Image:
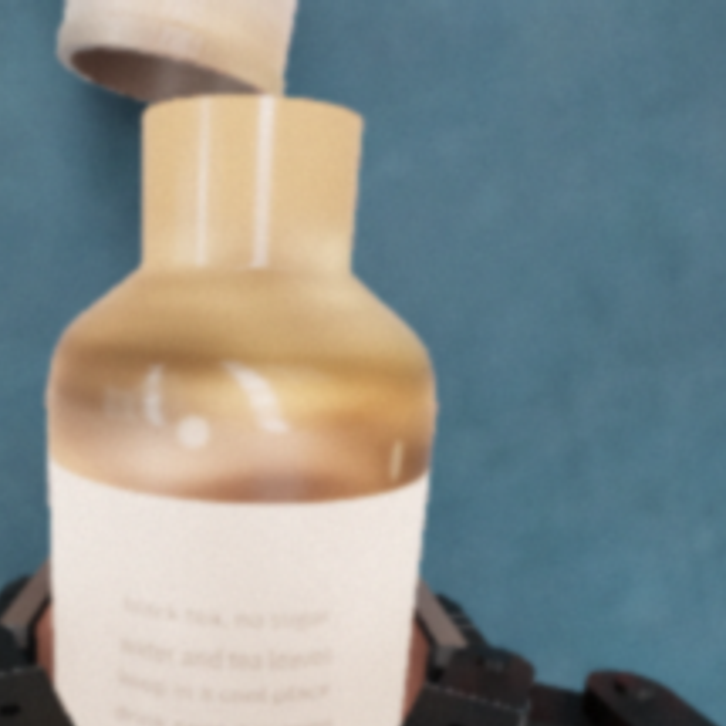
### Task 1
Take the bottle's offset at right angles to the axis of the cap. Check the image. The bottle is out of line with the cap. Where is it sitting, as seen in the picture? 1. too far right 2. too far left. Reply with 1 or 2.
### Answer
1
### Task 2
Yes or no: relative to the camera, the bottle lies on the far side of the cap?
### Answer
No
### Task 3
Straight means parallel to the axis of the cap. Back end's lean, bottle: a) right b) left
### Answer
a
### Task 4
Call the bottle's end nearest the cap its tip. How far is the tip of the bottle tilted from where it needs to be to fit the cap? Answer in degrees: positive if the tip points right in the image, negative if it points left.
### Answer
-9°
